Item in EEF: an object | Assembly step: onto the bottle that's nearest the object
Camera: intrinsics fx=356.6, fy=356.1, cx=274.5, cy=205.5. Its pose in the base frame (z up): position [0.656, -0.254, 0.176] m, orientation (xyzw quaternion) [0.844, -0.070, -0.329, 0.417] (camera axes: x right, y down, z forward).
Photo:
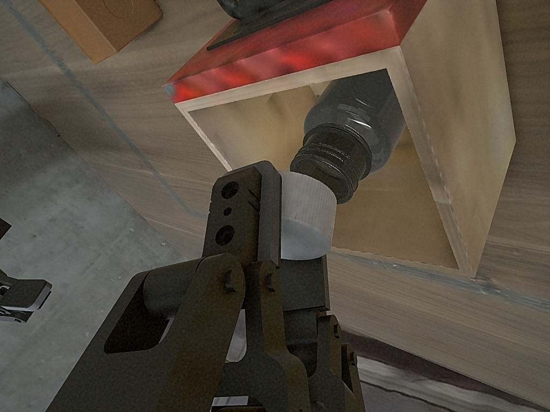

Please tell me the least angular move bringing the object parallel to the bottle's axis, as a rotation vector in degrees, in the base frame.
[-10, -17, 0]
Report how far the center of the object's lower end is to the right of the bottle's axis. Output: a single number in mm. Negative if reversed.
-7.3
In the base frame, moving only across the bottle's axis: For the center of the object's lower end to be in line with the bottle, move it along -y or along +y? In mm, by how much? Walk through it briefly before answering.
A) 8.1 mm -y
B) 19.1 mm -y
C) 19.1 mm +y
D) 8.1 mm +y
Move right ≈ 7.3 mm, along [0.77, -0.64, 0.00]
Move to the far side ≈ 18.7 mm, along [-0.64, -0.77, 0.00]
y: 7.3 × -0.64 + 18.7 × -0.77 = -19.1 mm
Answer: B
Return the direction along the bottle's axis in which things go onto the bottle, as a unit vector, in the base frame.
[0.00, 0.00, -1.00]
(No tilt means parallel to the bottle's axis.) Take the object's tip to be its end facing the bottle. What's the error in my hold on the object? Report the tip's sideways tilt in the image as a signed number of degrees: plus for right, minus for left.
-19°
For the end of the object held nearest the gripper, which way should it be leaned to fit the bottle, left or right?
left
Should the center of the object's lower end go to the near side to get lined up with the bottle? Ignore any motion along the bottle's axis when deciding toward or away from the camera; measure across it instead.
No
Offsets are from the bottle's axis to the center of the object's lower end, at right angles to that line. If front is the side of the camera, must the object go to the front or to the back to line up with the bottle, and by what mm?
To the back, 18.7 mm.
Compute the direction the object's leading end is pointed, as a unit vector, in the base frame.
[-0.29, 0.16, -0.94]
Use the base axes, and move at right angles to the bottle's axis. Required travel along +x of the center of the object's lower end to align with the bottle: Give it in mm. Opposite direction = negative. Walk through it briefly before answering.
Move right ≈ 7.3 mm, along [0.77, -0.64, 0.00]
Move to the far side ≈ 18.7 mm, along [-0.64, -0.77, 0.00]
x: 7.3 × 0.77 + 18.7 × -0.64 = -6.3 mm
Answer: -6.3
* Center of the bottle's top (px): (319,182)
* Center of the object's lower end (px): (289,198)
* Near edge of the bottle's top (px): (331,164)
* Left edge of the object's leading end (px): (243,185)
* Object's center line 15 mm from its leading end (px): (282,232)
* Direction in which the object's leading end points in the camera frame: [0.18, -0.86, 0.48]
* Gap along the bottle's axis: 25.5 mm
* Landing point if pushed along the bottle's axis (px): (318,153)
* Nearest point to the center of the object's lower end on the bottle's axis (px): (293,224)
